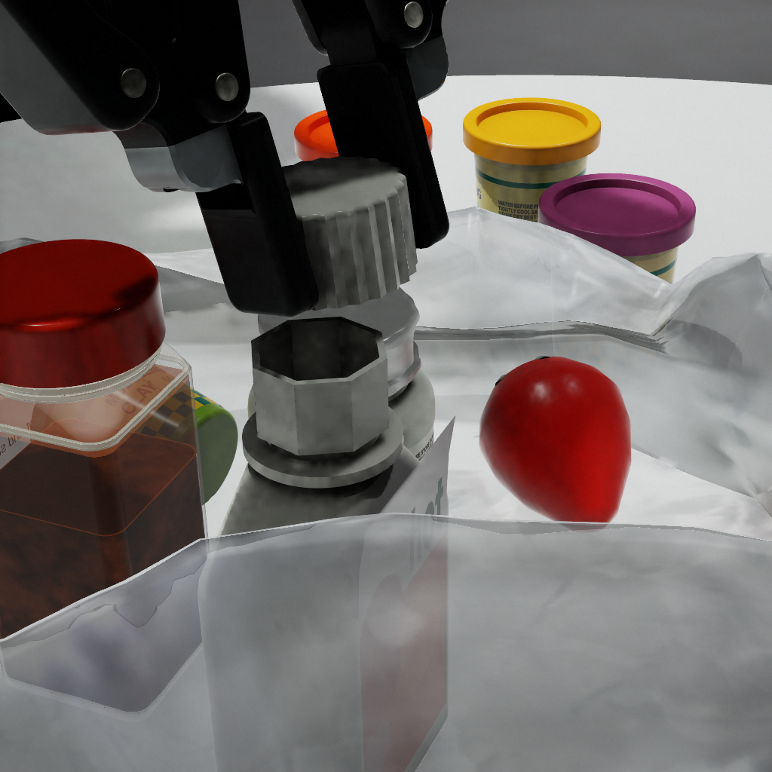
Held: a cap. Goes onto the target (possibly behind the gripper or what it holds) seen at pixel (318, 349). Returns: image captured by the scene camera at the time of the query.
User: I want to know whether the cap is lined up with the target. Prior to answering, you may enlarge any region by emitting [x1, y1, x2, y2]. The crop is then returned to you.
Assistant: [170, 120, 530, 480]
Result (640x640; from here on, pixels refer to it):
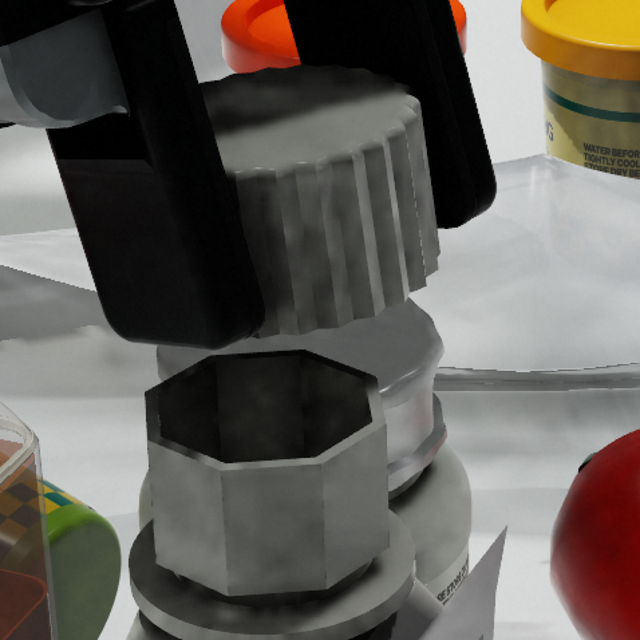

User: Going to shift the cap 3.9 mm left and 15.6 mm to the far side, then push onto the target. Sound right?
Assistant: Not yet. That move goes the wrong way. Swing the cap's back end 6° right and 3° to the near side, pivoting on its lower end. Move the cap 3.9 mm left and 15.6 mm to the near side. Then slide it straight on.

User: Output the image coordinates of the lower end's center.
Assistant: (294, 273)

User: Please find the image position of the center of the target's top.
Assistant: (265, 407)

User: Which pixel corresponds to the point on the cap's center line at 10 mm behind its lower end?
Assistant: (282, 190)

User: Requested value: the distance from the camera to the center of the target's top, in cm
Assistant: 29.0 cm

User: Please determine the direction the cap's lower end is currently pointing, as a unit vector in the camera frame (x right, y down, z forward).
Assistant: [0.12, 0.87, 0.47]

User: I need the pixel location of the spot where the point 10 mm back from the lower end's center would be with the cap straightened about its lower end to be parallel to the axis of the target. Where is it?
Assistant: (290, 191)

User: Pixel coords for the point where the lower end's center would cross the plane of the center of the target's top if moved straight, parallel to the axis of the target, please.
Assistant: (296, 339)
